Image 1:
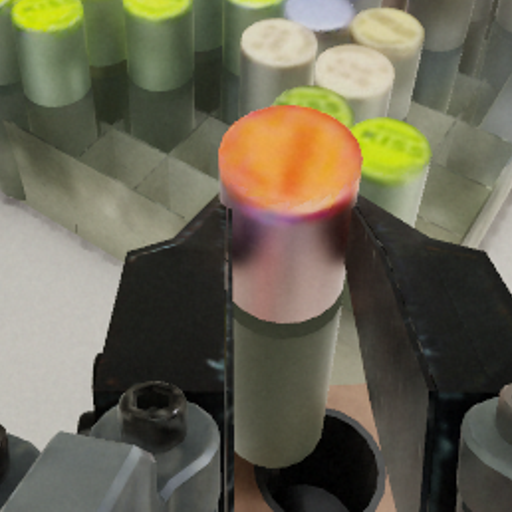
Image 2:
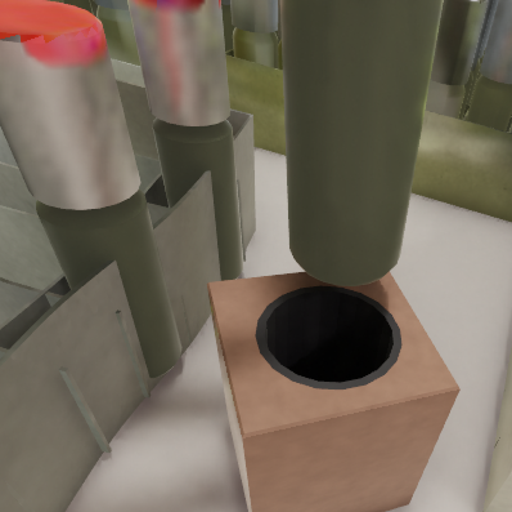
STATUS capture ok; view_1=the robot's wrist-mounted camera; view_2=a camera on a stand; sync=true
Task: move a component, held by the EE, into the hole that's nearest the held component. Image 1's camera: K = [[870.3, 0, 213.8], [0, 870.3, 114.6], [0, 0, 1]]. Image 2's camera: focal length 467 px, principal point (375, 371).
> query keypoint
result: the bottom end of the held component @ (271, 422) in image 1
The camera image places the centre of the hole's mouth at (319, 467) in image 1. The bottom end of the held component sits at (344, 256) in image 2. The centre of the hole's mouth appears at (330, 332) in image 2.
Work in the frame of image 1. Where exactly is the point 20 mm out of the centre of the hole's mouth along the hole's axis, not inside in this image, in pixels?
(329, 416)
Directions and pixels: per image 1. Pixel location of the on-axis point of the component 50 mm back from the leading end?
(282, 272)
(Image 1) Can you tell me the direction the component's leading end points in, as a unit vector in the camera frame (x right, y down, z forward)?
[0.01, 0.72, 0.69]
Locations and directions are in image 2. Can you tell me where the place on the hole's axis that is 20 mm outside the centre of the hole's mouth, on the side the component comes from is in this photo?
(339, 237)
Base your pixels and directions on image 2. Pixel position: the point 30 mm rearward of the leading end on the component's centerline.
(357, 68)
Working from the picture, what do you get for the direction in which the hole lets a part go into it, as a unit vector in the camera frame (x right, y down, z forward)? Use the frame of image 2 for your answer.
[-0.14, 0.65, 0.75]
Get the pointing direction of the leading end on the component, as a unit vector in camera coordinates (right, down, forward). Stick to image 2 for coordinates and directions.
[-0.10, 0.66, 0.74]
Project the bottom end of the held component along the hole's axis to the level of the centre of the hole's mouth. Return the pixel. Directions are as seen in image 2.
(340, 295)
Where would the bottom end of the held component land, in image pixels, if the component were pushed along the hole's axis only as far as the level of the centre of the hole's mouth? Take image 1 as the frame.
(269, 445)
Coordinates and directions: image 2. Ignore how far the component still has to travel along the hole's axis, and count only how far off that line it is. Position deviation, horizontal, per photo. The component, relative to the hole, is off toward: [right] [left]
Right
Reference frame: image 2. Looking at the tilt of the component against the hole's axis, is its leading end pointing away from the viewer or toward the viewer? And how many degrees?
toward, 0.8 degrees
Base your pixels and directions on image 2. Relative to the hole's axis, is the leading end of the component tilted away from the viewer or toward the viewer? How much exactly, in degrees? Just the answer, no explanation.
toward, 0.8 degrees
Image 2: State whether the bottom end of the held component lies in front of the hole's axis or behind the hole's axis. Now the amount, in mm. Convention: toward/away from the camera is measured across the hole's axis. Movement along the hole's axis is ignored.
behind, 10.8 mm
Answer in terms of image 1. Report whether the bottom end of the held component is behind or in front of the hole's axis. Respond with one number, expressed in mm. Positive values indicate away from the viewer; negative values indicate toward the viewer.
2.2
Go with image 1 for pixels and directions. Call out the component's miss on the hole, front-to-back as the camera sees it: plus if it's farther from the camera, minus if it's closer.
+2.2 mm
